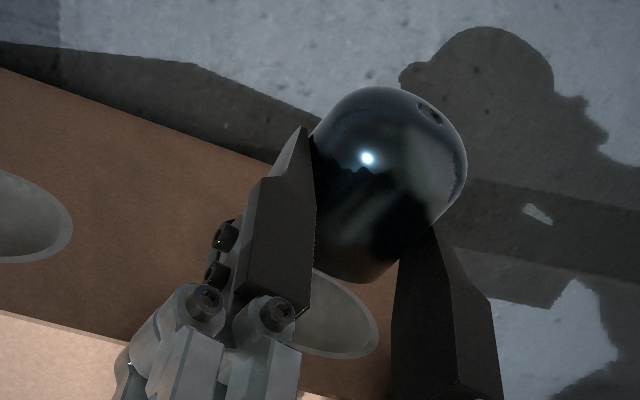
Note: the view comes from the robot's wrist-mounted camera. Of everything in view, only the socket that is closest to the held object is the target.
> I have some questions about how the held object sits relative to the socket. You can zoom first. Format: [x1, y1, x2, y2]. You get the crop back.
[120, 10, 510, 400]
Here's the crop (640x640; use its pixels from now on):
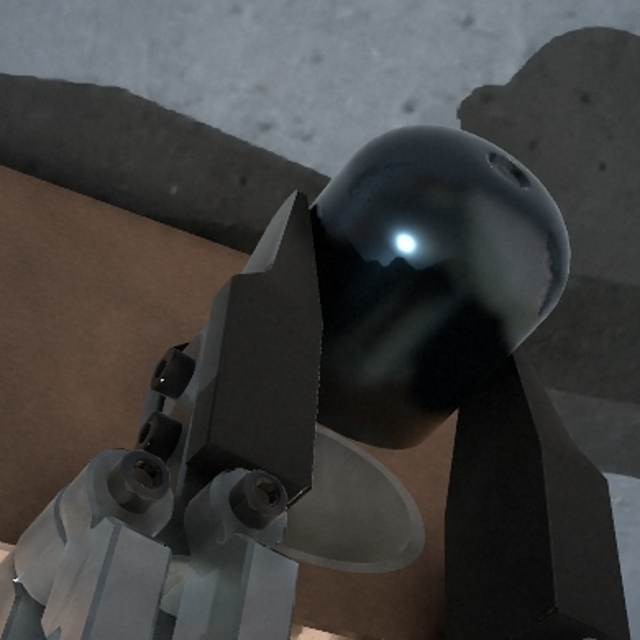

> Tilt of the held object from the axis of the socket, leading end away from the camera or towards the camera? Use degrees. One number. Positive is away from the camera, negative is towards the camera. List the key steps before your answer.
If it were straight, the held object would be seen about 64° from end-on
It's seen about 58° from end-on
Its rear end leans 64 - 58 = 6° towards the camera, so its leading end points away from the camera
=> 6

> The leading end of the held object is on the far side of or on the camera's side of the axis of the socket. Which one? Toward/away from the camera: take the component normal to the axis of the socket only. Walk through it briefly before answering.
Leading end at [336, 363], socket at [299, 482]
Gap along the axis ≈ 15.0 mm
Pushed straight in, it lands at [296, 437]
Its miss has a component of 37.7 px away from the camera
Scale that way ≈ 3.35 px/mm
Offset = 37.7 / 3.35 = 11.3 mm
=> far side

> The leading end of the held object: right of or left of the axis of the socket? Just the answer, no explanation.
left

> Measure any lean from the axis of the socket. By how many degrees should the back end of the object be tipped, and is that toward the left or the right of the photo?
11°, toward the left.

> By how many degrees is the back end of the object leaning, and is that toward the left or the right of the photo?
11°, toward the right.
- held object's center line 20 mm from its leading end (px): [413, 277]
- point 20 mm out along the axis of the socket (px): [358, 379]
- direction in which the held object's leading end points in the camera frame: [-0.56, 0.66, 0.51]
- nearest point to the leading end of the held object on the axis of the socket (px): [343, 406]
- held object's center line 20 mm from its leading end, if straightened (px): [394, 256]
